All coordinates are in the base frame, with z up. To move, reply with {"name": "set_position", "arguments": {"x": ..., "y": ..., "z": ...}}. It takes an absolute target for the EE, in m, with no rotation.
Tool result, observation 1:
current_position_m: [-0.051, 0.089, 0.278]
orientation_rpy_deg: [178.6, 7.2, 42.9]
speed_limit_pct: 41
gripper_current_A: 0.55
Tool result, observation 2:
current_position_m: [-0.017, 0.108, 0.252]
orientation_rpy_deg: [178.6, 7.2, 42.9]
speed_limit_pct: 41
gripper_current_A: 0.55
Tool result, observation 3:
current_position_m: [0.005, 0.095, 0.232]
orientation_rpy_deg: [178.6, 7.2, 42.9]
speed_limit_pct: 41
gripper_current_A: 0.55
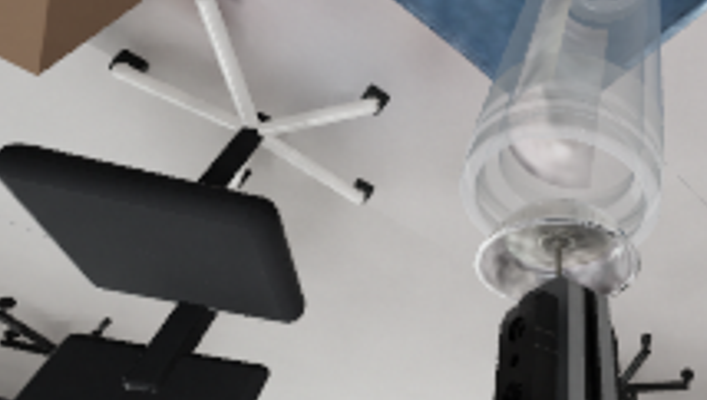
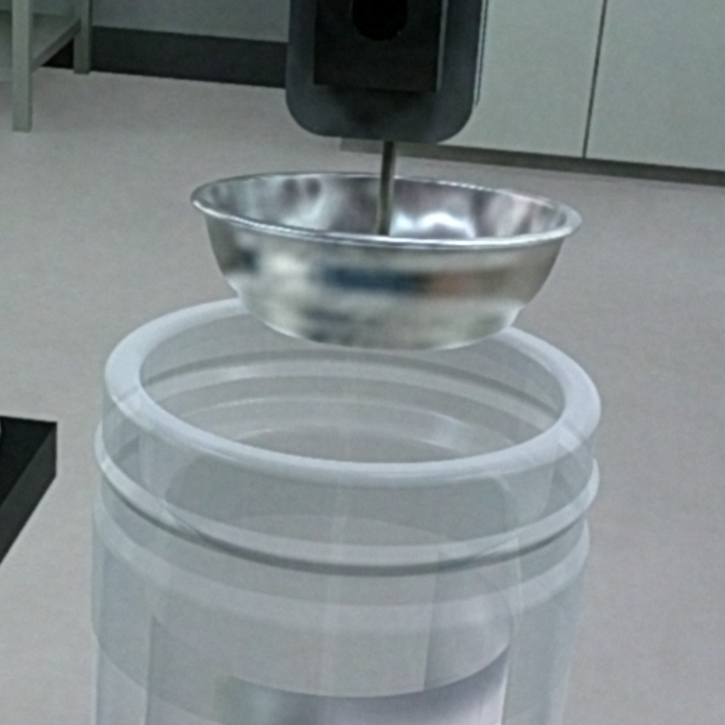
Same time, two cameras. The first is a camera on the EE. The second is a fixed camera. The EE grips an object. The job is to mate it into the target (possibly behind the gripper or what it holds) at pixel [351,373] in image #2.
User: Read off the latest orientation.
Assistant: [178.6, 7.2, 42.9]

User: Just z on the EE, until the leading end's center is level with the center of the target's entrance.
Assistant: {"name": "set_position", "arguments": {"x": 0.005, "y": 0.095, "z": 0.226}}
